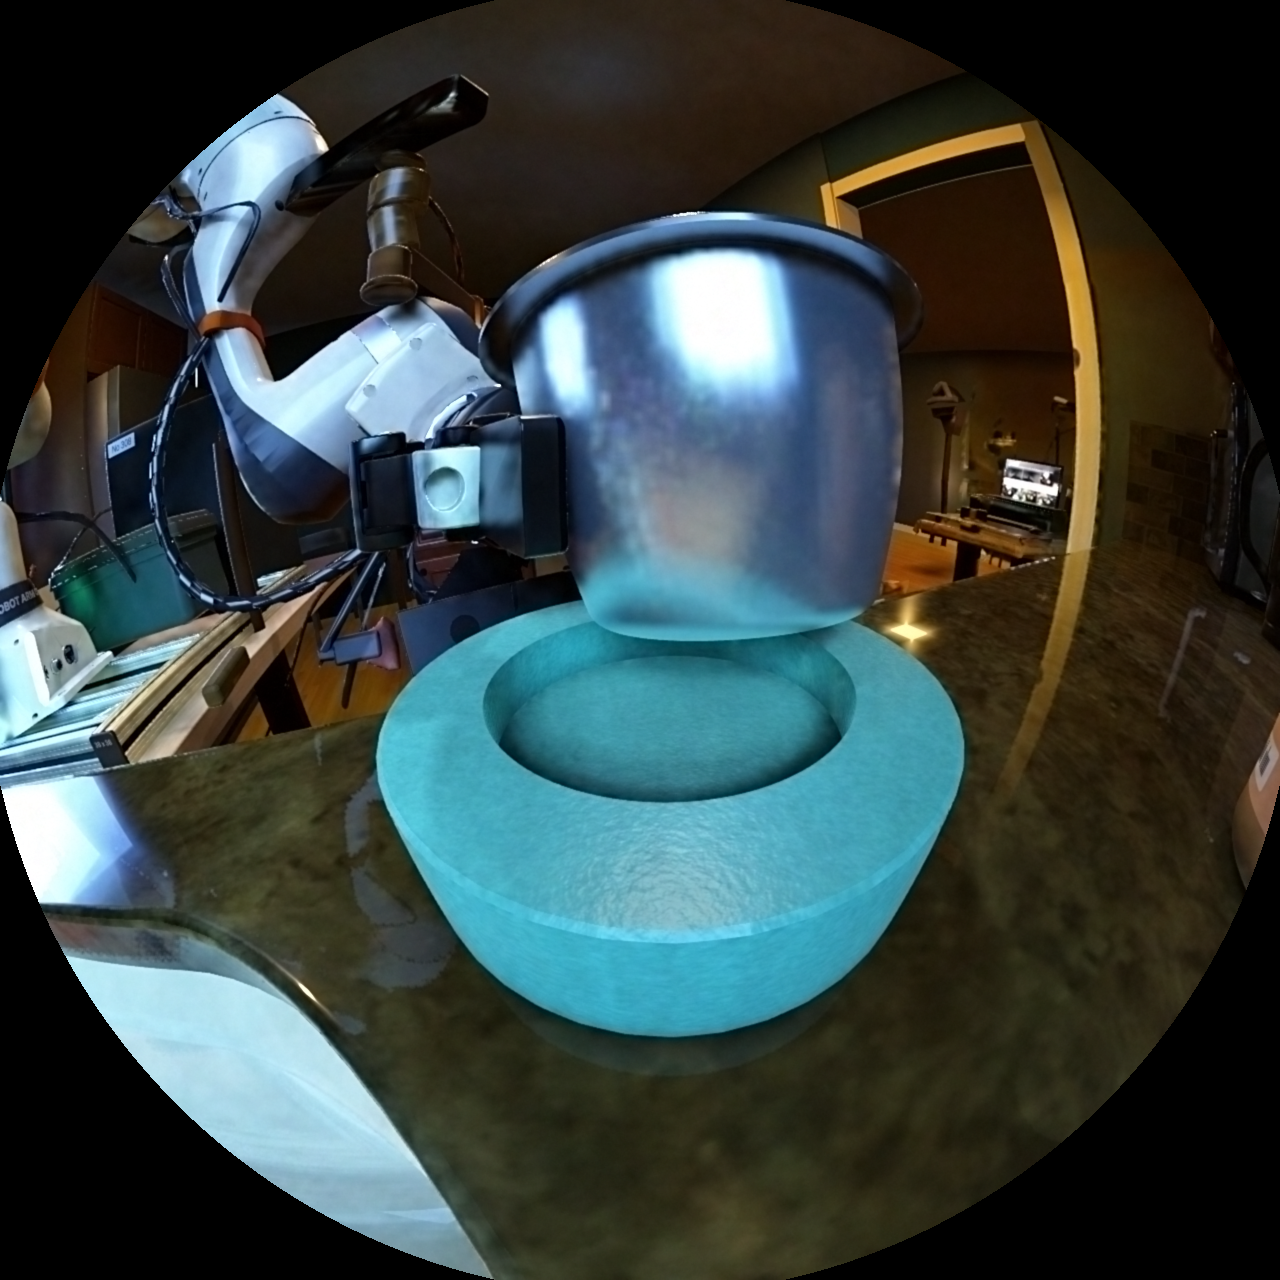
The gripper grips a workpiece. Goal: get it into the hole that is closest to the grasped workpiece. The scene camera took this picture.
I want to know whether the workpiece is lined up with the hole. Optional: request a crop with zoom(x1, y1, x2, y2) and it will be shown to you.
zoom(330, 130, 1090, 890)
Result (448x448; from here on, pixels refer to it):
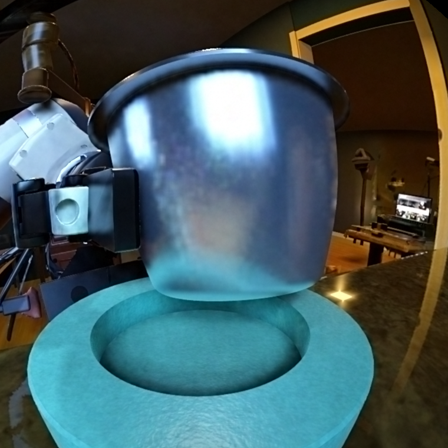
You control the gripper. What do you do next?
Swing the workpiece's top 5° right and 9° to the near side, pivoting on its lower end. Move the workpiece 13 mm left and 18 mm to the near side. Then slide it straight in.
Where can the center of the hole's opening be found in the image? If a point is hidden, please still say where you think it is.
(199, 320)
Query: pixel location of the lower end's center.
(238, 281)
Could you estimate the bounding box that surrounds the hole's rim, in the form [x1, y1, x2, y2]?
[89, 283, 310, 395]
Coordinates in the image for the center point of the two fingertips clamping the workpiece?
(263, 208)
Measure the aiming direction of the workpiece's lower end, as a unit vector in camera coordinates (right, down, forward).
[0.11, 0.96, 0.24]
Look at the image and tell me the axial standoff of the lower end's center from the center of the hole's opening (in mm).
7
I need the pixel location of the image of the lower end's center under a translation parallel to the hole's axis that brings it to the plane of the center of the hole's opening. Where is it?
(237, 298)
